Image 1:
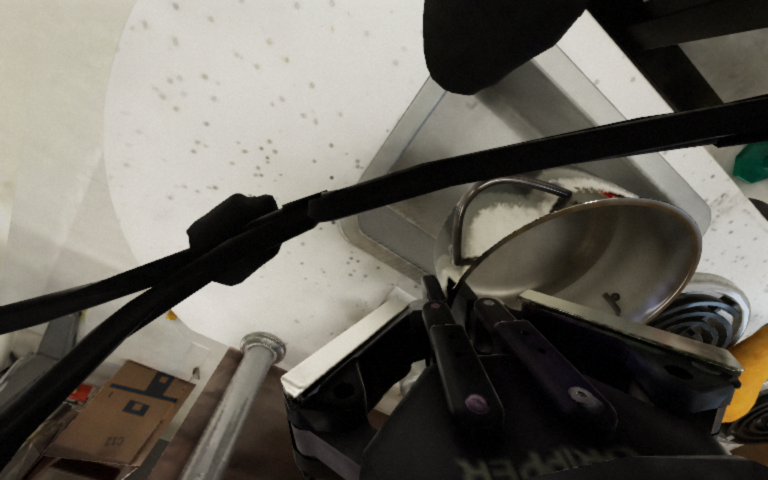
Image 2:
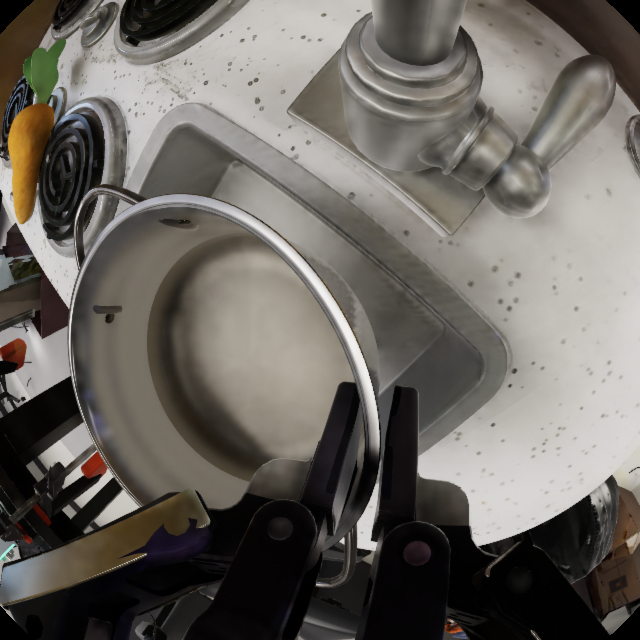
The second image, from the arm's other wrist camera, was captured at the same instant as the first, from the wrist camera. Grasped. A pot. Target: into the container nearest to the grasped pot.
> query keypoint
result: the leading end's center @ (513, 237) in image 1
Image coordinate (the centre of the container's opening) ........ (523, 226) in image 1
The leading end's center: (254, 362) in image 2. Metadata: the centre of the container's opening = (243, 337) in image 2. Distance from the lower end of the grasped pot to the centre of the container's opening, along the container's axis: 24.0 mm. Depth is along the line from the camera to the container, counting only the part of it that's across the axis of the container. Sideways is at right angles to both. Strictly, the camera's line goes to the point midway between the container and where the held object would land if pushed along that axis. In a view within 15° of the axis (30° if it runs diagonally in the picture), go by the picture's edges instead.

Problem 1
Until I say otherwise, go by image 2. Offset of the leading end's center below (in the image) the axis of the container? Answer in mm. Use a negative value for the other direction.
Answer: 14
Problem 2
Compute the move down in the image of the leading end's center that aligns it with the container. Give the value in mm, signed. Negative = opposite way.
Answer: -14
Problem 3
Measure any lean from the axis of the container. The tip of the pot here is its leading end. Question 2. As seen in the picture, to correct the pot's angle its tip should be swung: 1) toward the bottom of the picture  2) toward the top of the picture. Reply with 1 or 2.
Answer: 2
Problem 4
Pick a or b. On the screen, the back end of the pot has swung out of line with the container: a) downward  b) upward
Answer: b
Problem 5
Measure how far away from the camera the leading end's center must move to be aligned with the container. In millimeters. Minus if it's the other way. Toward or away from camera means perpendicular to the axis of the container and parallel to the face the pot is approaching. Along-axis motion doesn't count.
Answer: 12
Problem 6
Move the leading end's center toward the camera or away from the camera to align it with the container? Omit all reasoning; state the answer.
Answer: away
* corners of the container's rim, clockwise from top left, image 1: (494, 22), (697, 227), (539, 343), (349, 225)
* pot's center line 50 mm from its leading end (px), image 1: (551, 289)
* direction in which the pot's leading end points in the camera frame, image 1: [-0.06, -0.59, 0.80]
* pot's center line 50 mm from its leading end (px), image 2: (185, 400)
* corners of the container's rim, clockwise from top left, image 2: (178, 117), (495, 368), (315, 502), (98, 312)
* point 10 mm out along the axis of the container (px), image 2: (235, 343)
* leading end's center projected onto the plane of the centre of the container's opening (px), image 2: (273, 344)
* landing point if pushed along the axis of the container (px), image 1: (500, 224)
